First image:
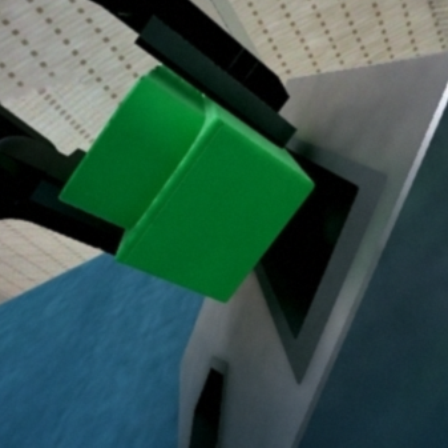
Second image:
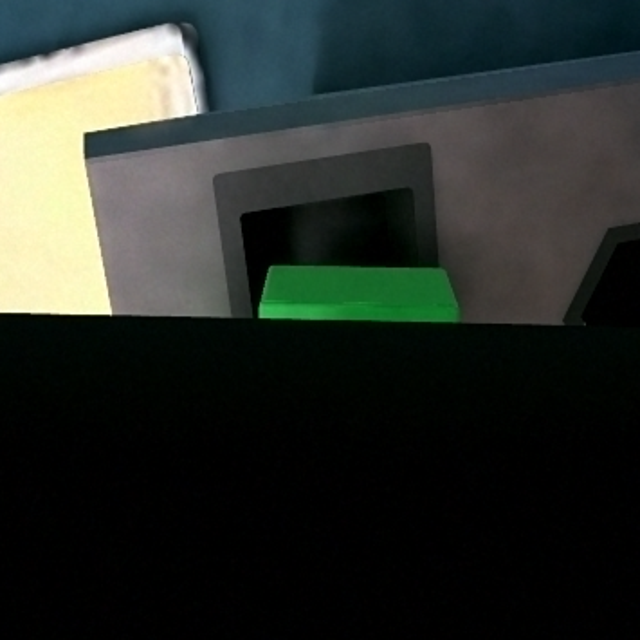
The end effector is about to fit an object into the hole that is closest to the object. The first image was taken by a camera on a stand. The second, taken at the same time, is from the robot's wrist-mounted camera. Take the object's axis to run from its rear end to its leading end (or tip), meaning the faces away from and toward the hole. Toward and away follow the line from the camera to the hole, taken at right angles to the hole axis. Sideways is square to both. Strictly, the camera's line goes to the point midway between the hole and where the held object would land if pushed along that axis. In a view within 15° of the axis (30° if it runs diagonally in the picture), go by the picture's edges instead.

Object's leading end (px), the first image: [249, 192]
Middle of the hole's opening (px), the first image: [286, 216]
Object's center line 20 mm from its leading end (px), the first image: [182, 152]
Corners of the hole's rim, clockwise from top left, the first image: [280, 144], [359, 187], [295, 341], [247, 232]
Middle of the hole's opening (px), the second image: [343, 360]
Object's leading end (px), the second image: [353, 429]
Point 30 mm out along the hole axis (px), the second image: [387, 428]
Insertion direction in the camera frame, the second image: [-0.21, -0.30, 0.93]
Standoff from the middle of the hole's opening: 9.2 mm
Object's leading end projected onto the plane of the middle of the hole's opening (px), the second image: [341, 409]
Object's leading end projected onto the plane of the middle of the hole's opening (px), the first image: [279, 201]
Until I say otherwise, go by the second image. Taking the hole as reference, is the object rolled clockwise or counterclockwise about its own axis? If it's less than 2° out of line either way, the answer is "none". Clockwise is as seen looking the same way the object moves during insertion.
Clockwise
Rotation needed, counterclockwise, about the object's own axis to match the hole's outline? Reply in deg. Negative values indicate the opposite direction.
+7
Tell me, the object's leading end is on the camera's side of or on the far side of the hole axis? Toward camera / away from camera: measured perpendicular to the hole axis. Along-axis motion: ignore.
Far side
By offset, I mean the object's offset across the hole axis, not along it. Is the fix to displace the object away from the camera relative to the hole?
No
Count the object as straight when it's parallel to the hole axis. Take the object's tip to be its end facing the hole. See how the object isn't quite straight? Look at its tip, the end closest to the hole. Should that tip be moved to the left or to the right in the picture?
Left
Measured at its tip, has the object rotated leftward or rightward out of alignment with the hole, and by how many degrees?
Rightward, 11°
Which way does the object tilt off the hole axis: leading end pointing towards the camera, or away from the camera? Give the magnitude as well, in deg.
Away, 8°
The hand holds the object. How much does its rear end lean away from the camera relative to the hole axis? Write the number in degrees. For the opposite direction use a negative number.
-8
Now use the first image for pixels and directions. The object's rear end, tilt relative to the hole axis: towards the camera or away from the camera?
Towards
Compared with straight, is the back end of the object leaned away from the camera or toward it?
Toward the camera
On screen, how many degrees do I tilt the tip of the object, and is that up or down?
13°, up
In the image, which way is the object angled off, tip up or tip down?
Tip down
